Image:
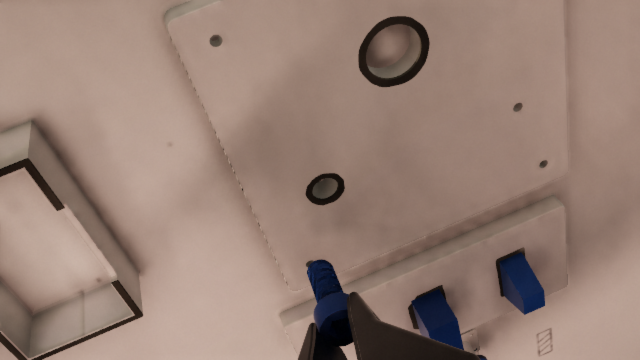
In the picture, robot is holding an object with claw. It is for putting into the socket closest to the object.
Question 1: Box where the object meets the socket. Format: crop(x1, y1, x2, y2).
crop(180, 80, 460, 360)
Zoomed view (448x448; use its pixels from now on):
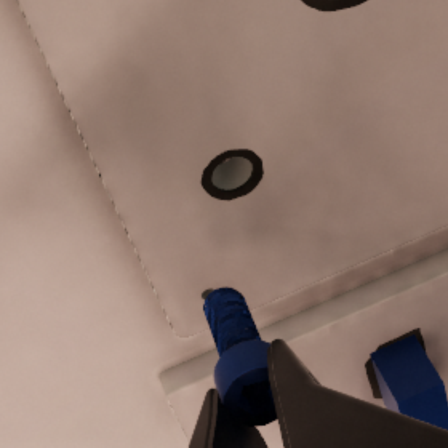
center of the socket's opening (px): (232, 174)
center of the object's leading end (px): (224, 304)
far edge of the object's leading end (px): (231, 320)
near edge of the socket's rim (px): (226, 159)
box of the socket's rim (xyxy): [211, 156, 253, 192]
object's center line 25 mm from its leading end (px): (256, 385)
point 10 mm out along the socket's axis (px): (248, 204)
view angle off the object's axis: 37°
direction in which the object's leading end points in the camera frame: [-0.22, -0.44, 0.87]
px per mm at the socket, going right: 5.0
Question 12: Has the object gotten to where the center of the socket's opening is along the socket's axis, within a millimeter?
no
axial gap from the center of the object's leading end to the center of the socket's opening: 19.2 mm
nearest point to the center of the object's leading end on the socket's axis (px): (263, 234)
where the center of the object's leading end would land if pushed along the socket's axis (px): (197, 242)
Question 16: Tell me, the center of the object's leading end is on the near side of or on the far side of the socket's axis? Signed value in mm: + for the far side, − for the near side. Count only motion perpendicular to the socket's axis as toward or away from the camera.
+12.7
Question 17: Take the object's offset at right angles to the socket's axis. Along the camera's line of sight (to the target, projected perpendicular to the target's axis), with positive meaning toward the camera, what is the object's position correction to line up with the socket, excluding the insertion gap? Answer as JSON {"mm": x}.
{"mm": 12.7}
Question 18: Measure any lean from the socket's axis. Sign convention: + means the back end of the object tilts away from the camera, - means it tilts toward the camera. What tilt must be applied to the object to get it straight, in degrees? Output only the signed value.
+10
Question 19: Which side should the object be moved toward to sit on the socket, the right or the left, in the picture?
right
